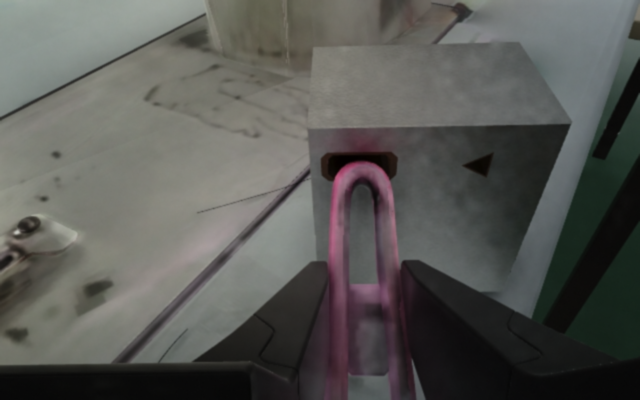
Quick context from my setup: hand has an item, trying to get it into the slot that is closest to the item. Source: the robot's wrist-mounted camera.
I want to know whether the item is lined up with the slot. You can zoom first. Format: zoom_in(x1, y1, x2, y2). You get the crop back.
zoom_in(180, 70, 490, 380)
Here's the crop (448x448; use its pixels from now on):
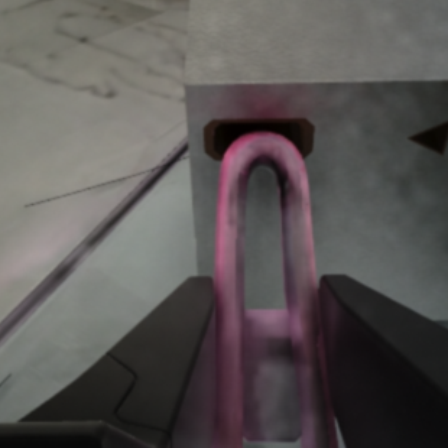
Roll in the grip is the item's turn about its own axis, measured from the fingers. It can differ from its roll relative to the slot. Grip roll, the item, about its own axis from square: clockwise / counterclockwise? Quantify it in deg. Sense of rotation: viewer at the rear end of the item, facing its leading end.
counterclockwise, 1°
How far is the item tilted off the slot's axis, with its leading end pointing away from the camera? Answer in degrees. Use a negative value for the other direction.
-19
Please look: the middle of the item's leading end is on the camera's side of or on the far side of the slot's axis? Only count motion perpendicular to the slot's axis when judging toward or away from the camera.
camera's side
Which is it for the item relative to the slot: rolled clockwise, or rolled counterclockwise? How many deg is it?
clockwise, 1°
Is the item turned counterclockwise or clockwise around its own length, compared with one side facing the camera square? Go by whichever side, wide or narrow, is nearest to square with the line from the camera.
clockwise
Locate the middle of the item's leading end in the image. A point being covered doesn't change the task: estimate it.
(260, 137)
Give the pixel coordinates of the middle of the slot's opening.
(258, 140)
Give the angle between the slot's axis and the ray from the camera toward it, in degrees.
40°
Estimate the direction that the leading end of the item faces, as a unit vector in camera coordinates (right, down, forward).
[0.01, -0.89, 0.45]
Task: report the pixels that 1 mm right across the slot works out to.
5.2
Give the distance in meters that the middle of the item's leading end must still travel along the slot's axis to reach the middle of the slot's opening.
0.0013 m
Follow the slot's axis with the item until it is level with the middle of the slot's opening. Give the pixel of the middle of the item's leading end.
(260, 133)
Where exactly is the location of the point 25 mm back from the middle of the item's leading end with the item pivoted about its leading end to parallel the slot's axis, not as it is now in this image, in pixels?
(267, 235)
